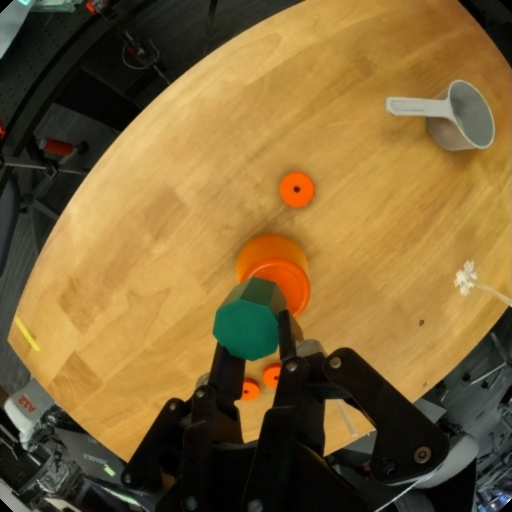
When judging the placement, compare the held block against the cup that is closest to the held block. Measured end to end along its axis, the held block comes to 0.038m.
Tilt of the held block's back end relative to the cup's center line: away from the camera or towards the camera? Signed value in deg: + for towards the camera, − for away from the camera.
-2
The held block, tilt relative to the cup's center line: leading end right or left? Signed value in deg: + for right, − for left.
8
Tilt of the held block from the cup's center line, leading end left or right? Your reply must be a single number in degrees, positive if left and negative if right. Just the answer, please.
-8
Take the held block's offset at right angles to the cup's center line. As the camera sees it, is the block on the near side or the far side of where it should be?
the near side
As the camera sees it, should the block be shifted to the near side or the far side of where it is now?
the far side
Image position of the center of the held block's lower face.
(258, 303)
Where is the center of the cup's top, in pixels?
(275, 295)
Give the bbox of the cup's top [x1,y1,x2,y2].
[241, 262, 308, 325]
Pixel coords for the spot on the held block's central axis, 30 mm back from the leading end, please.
(249, 325)
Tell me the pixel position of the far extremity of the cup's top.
(275, 325)
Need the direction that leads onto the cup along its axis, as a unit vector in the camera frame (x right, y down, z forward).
[0.04, -0.19, 0.98]
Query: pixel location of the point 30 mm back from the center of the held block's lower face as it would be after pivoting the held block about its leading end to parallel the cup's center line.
(256, 323)
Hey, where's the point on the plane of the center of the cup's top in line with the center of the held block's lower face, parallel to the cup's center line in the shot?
(259, 292)
